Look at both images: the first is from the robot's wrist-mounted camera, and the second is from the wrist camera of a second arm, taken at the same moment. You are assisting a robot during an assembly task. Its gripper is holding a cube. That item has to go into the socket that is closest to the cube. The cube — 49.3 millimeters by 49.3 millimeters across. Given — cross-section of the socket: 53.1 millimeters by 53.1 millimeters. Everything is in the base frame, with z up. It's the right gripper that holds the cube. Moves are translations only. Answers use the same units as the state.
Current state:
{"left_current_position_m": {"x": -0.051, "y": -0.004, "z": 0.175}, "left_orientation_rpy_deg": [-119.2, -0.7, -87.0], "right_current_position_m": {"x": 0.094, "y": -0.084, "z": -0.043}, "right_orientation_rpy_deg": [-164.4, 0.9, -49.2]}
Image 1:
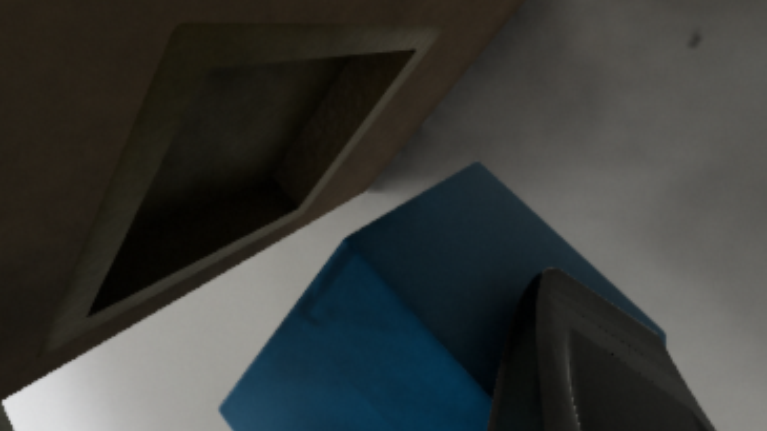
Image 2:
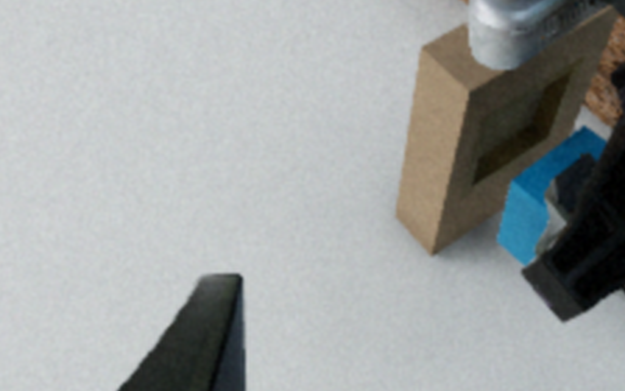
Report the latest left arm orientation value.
[-119.2, -0.7, -87.0]
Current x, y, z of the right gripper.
{"x": 0.094, "y": -0.084, "z": -0.043}
